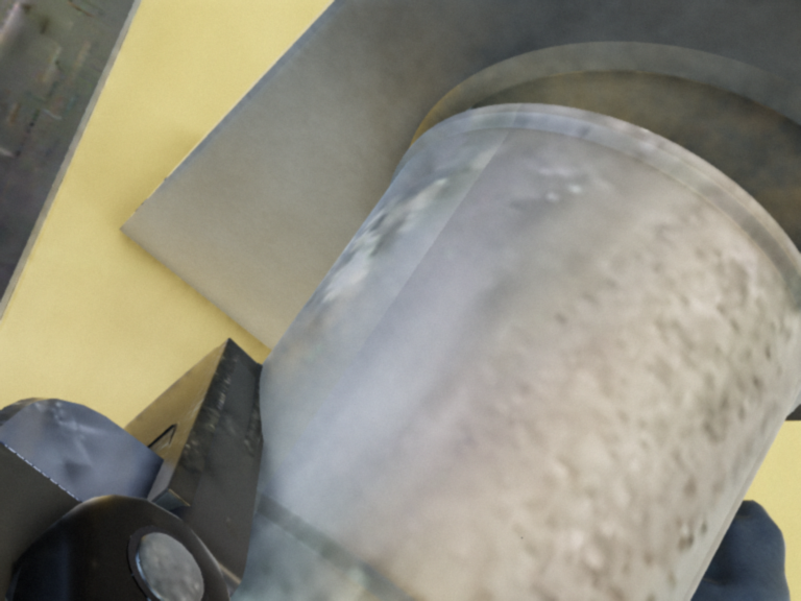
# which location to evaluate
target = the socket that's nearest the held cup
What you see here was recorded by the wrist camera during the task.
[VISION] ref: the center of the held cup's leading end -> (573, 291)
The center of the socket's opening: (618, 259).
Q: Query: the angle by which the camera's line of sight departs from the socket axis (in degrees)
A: 51

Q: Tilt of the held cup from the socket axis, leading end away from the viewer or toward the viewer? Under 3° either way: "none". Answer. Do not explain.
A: none

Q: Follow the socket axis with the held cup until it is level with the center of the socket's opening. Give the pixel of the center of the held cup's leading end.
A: (590, 249)

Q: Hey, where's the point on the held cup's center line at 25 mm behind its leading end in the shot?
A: (490, 420)

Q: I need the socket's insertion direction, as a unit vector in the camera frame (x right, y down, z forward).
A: [0.44, -0.76, 0.48]

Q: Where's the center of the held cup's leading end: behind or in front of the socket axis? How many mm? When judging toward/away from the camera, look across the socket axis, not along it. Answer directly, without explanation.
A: 0 mm

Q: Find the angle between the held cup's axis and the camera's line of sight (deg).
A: 54

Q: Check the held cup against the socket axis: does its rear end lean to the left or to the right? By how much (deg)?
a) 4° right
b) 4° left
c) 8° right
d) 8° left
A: d

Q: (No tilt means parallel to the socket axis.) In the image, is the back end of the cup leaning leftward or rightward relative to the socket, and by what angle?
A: Leftward, 8°
